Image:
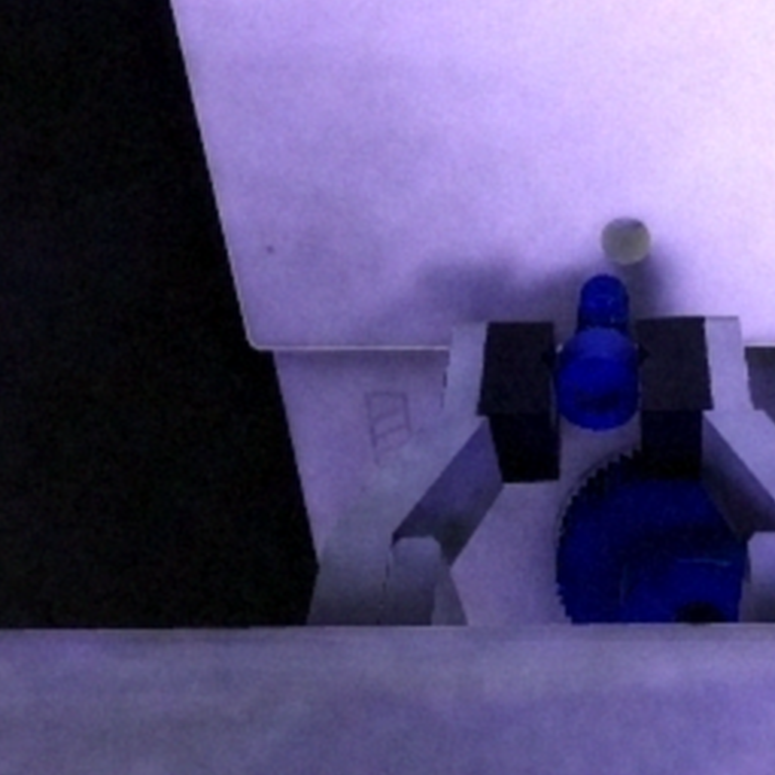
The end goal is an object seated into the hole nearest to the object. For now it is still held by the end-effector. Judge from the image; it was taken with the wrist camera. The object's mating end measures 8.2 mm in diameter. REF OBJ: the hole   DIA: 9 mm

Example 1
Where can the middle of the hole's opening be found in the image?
(625, 240)

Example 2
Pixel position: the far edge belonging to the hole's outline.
(623, 263)

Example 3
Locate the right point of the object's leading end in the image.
(628, 297)

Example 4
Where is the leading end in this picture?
(604, 295)

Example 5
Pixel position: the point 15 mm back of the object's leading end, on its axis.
(601, 343)

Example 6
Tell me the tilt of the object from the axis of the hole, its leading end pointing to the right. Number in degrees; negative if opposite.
-1

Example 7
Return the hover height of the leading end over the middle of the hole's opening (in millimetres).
11.5 mm

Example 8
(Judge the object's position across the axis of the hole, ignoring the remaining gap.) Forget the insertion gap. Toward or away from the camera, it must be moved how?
Toward the camera

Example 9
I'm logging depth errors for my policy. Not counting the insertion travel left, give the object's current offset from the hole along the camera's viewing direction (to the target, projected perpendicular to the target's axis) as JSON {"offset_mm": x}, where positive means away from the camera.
{"offset_mm": 5.1}

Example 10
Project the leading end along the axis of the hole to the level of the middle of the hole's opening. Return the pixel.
(607, 264)
